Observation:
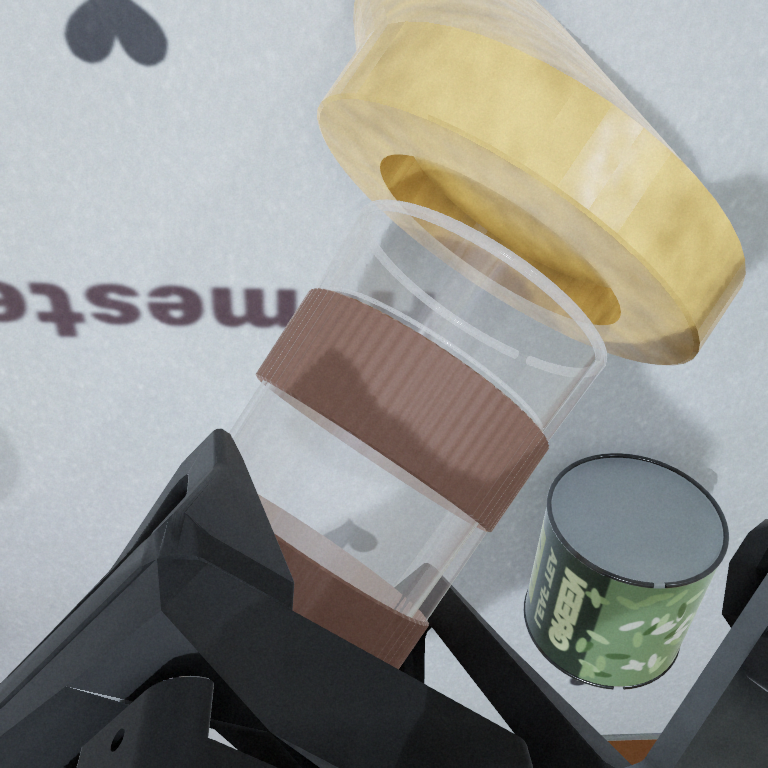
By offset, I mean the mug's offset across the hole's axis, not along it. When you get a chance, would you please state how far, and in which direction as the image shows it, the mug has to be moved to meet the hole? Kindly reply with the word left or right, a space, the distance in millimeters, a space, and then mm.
left 3 mm

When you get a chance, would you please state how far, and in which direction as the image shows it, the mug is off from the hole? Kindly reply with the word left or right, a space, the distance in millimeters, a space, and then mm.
right 3 mm

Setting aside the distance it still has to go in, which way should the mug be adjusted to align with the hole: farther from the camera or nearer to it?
Farther

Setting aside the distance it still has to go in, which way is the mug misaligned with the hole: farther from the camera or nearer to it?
Nearer

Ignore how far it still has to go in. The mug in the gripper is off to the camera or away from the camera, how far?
To the camera, 5 mm.

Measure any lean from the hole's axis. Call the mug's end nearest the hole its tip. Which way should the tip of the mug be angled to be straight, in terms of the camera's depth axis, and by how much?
Toward the camera, 5°
